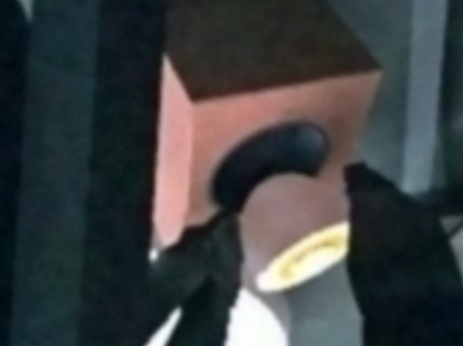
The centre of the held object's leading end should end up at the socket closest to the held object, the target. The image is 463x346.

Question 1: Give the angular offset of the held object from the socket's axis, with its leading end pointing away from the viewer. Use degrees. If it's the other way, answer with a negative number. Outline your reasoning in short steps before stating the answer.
If it were straight, the held object would be seen about 56° from end-on
It's seen about 65° from end-on
Its rear end leans 65 - 56 = 9° away from the viewer, so its leading end points toward the viewer
=> -9

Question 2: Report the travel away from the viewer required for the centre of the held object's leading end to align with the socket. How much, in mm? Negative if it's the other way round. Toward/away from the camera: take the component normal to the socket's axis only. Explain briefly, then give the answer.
Leading end at (268, 183), socket at (270, 171)
Gap along the axis ≈ 0.8 mm
Pushed straight in, it lands at (267, 181)
Its miss has a component of 7.2 px away from the viewer
Scale that way ≈ 1.77 px/mm
Offset = 7.2 / 1.77 = 4.1 mm
=> -4.1

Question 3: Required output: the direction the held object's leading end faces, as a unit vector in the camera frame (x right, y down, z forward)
[-0.48, -0.79, 0.37]
